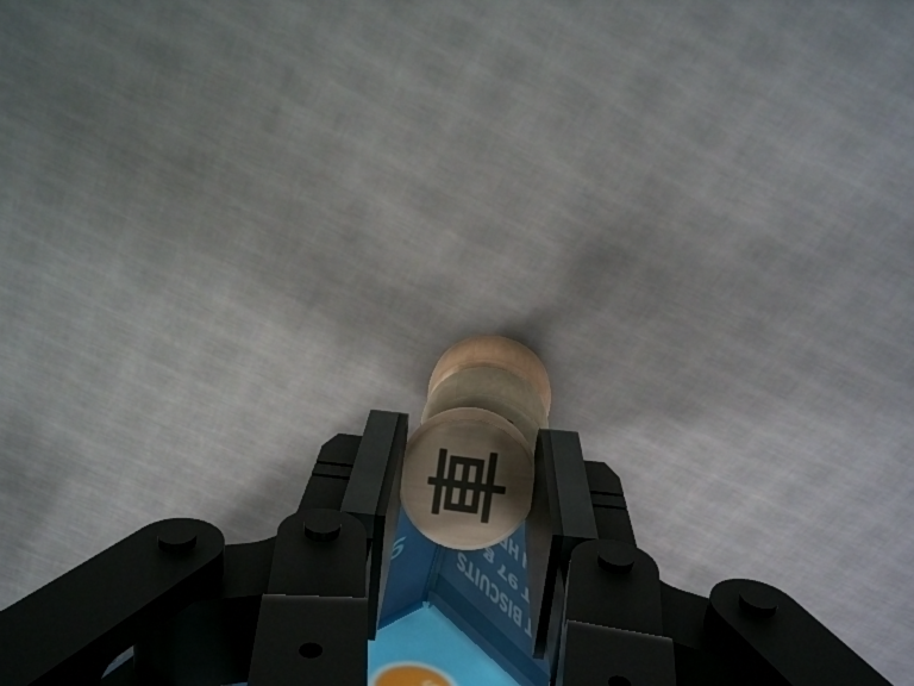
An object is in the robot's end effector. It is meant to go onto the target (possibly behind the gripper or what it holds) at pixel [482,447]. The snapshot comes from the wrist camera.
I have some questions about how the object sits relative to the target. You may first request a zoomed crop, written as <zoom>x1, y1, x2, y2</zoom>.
<zoom>320, 300, 620, 600</zoom>
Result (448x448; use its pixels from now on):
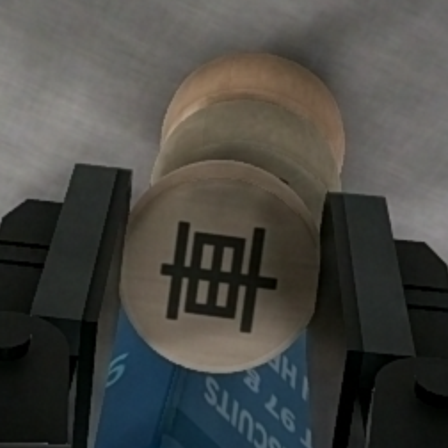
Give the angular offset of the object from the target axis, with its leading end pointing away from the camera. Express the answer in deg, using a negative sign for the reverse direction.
26.3
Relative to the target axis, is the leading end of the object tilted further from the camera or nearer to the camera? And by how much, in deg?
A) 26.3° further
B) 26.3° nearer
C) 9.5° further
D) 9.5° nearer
A
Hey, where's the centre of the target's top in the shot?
(241, 219)
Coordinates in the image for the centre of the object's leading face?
(220, 253)
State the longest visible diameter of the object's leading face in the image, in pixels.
195
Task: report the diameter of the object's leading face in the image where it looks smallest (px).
190
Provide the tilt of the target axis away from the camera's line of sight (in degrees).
39.4
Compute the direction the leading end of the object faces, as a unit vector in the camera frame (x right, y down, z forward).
[0.02, -0.12, 0.99]
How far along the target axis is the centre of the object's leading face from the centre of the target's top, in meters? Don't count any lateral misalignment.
0.0077 m
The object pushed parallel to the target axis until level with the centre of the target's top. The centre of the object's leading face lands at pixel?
(226, 215)
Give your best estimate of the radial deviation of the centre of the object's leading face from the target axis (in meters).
0.0021
